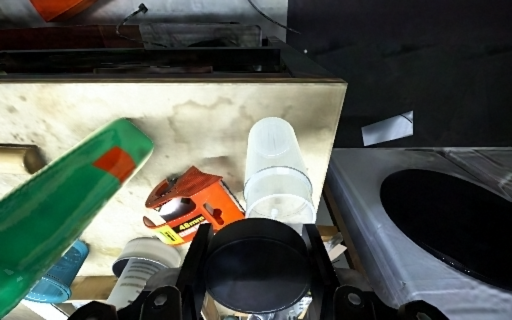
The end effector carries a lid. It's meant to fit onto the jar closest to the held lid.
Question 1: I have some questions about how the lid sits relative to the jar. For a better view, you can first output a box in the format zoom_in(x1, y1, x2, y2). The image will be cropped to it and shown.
zoom_in(160, 130, 350, 320)
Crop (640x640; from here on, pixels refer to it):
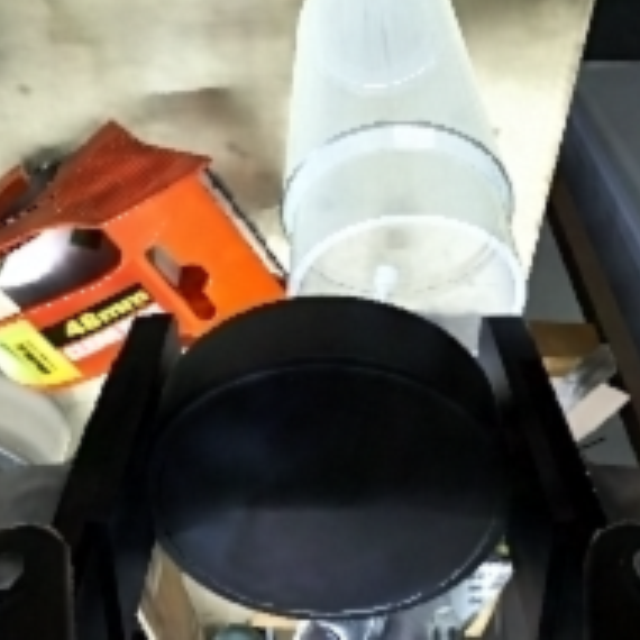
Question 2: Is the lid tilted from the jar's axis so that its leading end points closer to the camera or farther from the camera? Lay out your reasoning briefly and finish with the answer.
If it were straight, the lid would be seen about 59° from end-on
It's seen about 48° from end-on
Its back end leans 59 - 48 = 11° closer to the camera, so its leading end points farther from the camera
=> farther
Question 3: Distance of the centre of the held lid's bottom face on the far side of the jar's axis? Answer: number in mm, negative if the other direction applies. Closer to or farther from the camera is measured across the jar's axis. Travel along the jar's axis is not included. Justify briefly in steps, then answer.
Leading end at (327, 431), jar at (405, 302)
Gap along the axis ≈ 20.6 mm
Pushed straight on, it lands at (328, 318)
Its miss has a component of 13.8 px farther from the camera
Scale that way ≈ 3.82 px/mm
Offset = 13.8 / 3.82 = 3.6 mm
=> 3.6
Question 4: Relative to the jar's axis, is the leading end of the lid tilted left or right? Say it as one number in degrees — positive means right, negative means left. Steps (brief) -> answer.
Leading end at (327, 431)
10 mm back along its center line: (327, 491)
If it were straight, that would be at (327, 500)
The difference has a component of 1.0 px right
At about 7.26 px/mm, that's 1.0 / 7.26 = 0.1 mm
Its back end leans asin(0.1 / 10) = 1° that way, so its leading end points left
=> -1
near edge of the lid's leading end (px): (315, 293)
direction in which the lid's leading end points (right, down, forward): [0.01, -0.38, 0.92]
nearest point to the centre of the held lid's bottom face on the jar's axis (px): (418, 414)
